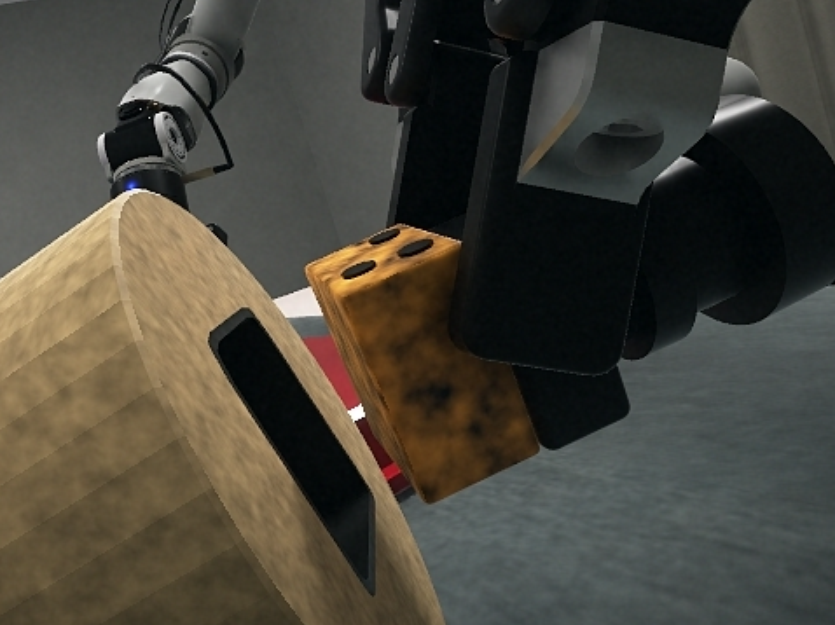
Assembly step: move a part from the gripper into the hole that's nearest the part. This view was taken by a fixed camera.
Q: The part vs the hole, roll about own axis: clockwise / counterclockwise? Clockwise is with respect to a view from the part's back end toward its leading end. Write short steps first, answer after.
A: Across its leading end, its midline runs from (318, 279) to (397, 469)
Matched to the hole, that would run from (315, 278) to (402, 475)
So it's rolled about 11° counterclockwise
So: Counterclockwise
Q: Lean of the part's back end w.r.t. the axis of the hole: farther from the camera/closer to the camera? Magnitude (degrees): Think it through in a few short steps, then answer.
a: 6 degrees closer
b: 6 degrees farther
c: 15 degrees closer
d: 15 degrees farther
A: If it were straight, the part would be seen about 82° from end-on
It's seen about 97° from end-on
Its back end leans 97 - 82 = 15° farther from the camera, so its leading end points closer to the camera
So: d
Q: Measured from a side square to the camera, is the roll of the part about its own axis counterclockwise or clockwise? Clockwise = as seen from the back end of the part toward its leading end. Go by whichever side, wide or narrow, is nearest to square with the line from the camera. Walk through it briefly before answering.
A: Across its leading end, its midline runs from (318, 279) to (397, 469)
Square to the camera, that would run from (313, 279) to (406, 479)
So it's rolled about 21° counterclockwise
So: Counterclockwise
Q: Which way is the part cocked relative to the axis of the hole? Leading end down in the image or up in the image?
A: Up
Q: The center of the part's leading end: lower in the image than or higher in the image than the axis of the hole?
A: Higher
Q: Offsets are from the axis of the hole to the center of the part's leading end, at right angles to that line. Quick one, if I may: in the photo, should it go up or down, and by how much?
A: Down, 2.3 mm
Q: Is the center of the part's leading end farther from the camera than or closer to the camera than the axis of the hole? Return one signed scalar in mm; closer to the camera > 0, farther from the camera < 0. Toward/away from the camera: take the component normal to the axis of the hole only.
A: 1.4
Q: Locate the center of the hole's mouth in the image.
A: (302, 430)
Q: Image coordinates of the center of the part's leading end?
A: (359, 377)
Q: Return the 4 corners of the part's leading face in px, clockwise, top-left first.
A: (301, 266), (339, 296), (427, 510), (373, 437)
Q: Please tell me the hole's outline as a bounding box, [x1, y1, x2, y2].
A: [211, 312, 369, 585]
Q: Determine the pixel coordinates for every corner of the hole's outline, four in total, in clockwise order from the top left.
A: (211, 348), (252, 312), (369, 491), (367, 585)
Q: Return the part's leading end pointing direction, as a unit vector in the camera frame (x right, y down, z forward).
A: [-0.91, 0.41, -0.06]
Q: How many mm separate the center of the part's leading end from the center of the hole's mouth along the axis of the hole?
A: 12.1 mm
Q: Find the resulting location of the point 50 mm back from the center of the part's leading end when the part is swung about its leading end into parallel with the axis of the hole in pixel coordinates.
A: (661, 193)
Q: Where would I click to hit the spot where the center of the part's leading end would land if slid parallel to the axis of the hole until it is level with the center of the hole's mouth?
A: (292, 418)
